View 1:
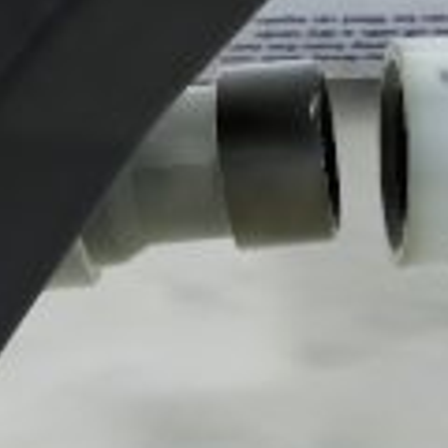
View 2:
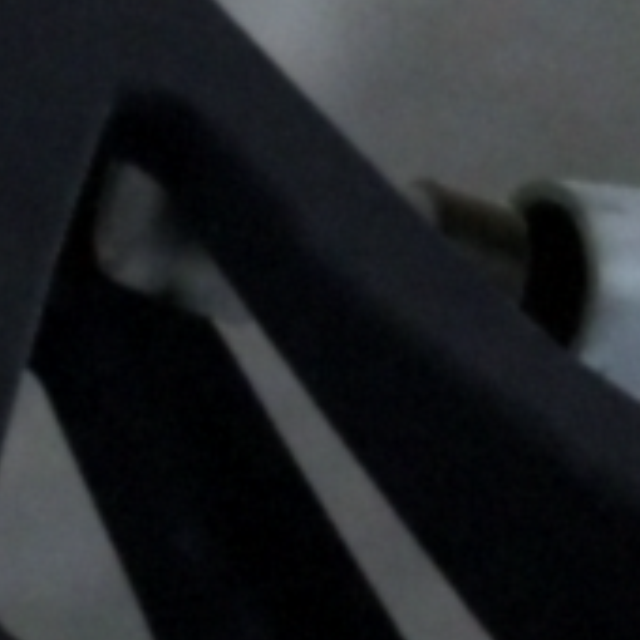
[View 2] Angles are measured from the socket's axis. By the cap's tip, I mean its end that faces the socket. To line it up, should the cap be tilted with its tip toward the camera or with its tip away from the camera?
Tilt it 5° with its tip away from the camera.
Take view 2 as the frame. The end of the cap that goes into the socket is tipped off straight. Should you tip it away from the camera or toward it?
away
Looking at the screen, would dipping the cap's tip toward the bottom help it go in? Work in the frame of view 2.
No
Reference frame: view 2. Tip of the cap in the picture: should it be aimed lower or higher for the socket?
higher
